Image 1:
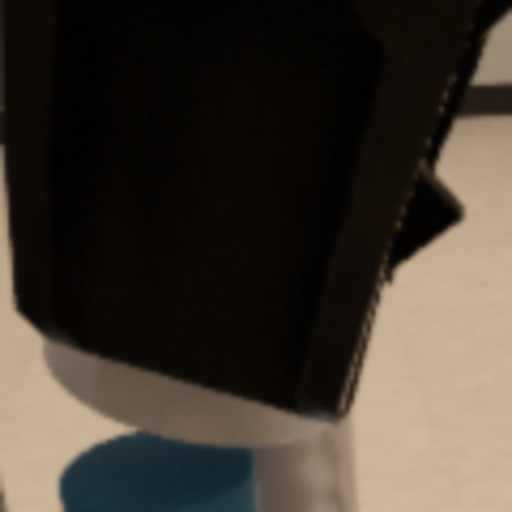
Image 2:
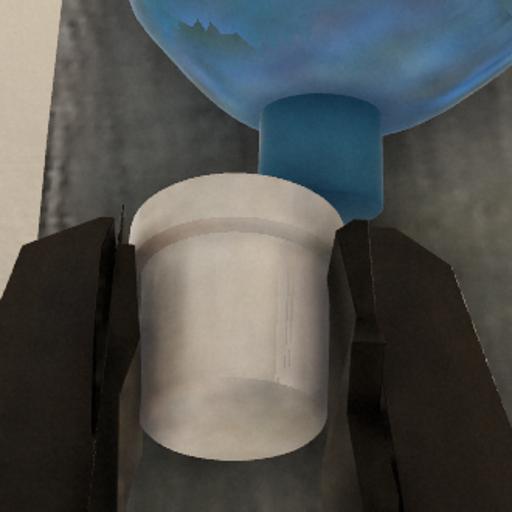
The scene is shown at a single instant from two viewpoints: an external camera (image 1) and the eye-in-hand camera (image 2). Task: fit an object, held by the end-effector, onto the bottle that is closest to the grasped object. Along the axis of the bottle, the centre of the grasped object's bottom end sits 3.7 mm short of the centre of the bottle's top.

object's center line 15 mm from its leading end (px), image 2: (234, 350)
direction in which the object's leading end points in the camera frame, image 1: [-0.25, 0.85, 0.46]
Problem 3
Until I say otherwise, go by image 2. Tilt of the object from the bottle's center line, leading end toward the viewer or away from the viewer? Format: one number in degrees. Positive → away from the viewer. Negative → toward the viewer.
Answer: 17
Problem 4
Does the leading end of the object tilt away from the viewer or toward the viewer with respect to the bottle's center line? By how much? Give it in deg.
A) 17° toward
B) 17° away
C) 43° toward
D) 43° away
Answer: B
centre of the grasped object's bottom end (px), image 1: (197, 374)
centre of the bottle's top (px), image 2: (320, 210)
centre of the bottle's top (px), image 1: (157, 465)
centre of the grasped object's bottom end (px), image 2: (238, 233)
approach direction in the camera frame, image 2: [0.02, -0.89, 0.45]
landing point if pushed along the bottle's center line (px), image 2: (239, 203)
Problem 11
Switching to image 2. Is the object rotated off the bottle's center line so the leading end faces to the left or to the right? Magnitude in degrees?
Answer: 1° left
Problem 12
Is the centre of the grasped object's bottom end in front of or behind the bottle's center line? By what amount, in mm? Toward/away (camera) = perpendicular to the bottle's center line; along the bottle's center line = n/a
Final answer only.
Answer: 2 mm in front
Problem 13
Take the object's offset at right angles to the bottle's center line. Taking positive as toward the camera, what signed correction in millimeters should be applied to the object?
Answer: -2 mm
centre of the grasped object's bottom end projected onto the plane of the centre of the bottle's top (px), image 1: (202, 413)
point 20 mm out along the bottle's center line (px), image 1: (117, 216)
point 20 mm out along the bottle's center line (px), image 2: (318, 379)
